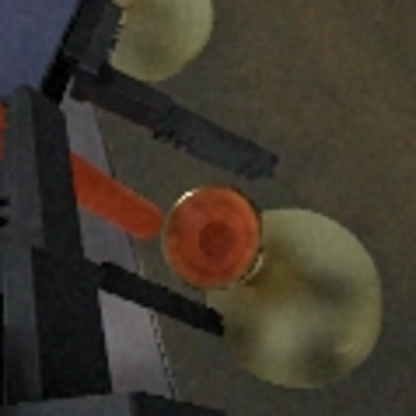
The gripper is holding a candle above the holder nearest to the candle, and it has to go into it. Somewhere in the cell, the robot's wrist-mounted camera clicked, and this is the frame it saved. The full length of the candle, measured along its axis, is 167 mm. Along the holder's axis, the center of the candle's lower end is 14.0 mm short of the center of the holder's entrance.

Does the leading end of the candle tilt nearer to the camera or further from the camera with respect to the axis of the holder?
Further
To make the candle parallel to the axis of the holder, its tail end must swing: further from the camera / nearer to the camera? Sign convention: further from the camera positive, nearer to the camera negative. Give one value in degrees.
8
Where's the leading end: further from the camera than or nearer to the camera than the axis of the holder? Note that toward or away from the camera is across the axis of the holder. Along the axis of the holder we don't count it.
Further
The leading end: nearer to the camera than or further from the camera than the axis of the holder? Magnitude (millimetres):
Further, 12.2 mm
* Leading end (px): (147, 222)
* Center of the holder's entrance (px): (209, 234)
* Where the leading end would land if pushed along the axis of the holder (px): (168, 236)
